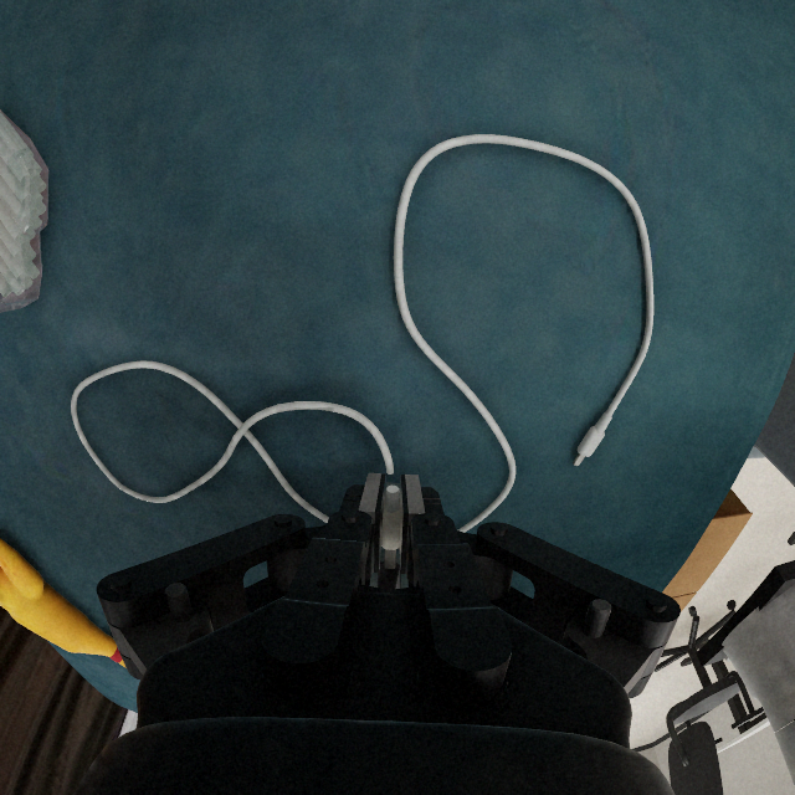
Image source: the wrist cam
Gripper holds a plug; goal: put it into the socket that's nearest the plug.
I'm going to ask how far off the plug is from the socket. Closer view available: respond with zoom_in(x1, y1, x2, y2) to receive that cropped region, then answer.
zoom_in(290, 450, 450, 610)
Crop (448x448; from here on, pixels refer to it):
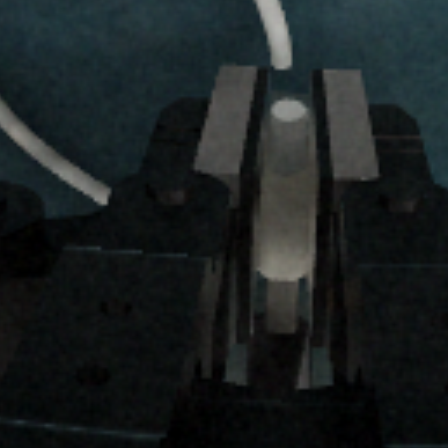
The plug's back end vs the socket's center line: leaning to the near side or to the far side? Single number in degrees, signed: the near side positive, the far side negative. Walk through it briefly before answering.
If it were straight, the plug would be seen about 40° from end-on
It's seen about 39° from end-on
Its back end leans 40 - 39 = 1° to the near side, so its leading end points to the far side
Final answer: 1
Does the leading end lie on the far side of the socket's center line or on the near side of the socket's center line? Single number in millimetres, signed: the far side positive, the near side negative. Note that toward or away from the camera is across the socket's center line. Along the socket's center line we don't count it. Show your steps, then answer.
Leading end at (281, 299), socket at (278, 361)
Gap along the axis ≈ 2.4 mm
Pushed straight in, it lands at (280, 309)
Its miss has a component of 51.7 px to the far side
Scale that way ≈ 5.44 px/mm
Offset = 51.7 / 5.44 = 9.5 mm
Final answer: 9.5
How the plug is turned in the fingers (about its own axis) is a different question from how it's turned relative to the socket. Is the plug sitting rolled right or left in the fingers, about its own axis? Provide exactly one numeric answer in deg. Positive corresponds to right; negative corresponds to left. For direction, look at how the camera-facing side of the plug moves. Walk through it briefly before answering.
Across its leading end, its midline runs from (266, 299) to (297, 300)
Square in the fingers, that would run from (266, 299) to (297, 300)
So it's rolled about 0°
Final answer: 0
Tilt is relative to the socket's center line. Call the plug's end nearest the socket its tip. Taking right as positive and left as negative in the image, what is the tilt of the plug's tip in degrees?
4°
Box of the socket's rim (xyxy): [248, 317, 308, 408]
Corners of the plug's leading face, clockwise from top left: (267, 267), (298, 269), (296, 332), (264, 331)
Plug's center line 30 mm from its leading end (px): (287, 150)
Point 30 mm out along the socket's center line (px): (301, 216)
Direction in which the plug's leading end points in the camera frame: [-0.03, 0.88, 0.48]
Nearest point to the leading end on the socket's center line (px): (280, 351)
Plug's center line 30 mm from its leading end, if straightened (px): (304, 149)
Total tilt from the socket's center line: 4 degrees
